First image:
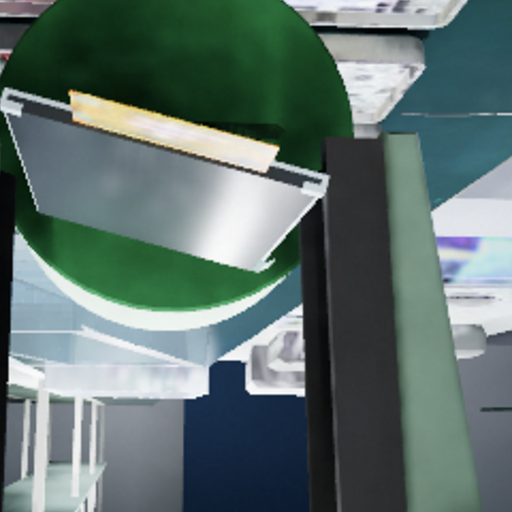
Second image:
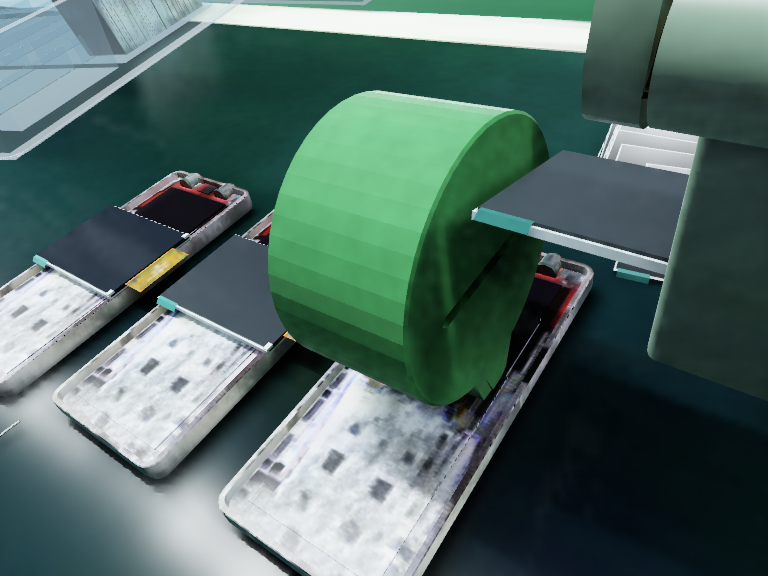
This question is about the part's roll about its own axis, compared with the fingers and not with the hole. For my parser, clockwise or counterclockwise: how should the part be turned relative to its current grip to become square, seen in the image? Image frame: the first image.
counterclockwise
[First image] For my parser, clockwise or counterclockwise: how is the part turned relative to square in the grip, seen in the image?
clockwise
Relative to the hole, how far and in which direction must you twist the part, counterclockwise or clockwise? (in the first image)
Twist it 14° counterclockwise.
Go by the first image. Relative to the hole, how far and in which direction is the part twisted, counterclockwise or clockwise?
It's twisted 14° clockwise.
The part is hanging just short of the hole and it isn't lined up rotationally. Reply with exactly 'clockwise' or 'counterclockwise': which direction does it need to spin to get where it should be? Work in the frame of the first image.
counterclockwise
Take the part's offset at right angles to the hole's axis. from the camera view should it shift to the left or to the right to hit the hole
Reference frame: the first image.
to the right
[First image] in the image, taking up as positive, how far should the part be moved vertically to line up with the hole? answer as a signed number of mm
+23 mm
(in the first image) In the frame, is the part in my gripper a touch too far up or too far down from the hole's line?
down
